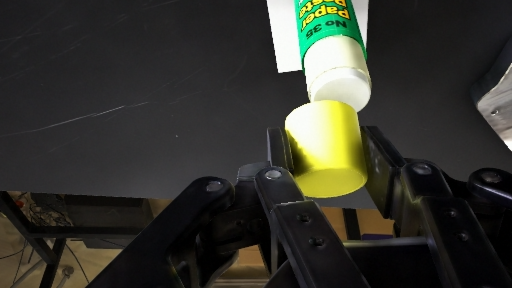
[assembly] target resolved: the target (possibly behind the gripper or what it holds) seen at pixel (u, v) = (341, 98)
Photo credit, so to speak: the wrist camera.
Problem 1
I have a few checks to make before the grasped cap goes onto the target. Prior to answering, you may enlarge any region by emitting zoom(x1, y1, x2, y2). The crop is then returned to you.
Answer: zoom(250, 30, 420, 200)
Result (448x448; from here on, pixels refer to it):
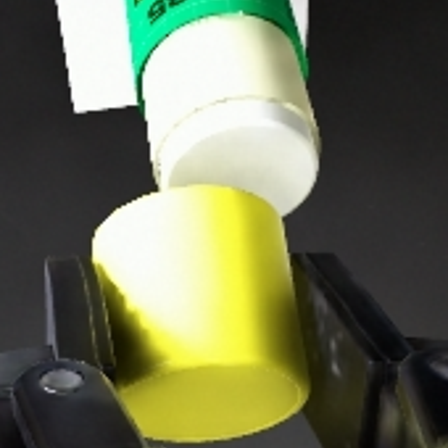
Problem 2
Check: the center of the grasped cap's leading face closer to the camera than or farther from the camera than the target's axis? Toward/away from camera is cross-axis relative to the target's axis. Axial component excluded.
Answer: farther
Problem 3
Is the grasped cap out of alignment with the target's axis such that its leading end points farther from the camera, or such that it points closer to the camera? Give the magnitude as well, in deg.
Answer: closer, 10°
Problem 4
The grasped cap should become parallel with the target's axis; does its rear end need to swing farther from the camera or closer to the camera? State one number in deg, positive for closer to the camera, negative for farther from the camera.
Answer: +10
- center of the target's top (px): (240, 181)
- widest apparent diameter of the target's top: 159 px
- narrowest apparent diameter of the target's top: 108 px
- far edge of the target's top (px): (247, 232)
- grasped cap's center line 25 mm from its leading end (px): (204, 381)
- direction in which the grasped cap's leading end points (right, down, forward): [-0.03, -0.87, 0.49]
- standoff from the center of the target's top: 7.0 mm
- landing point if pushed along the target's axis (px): (182, 208)
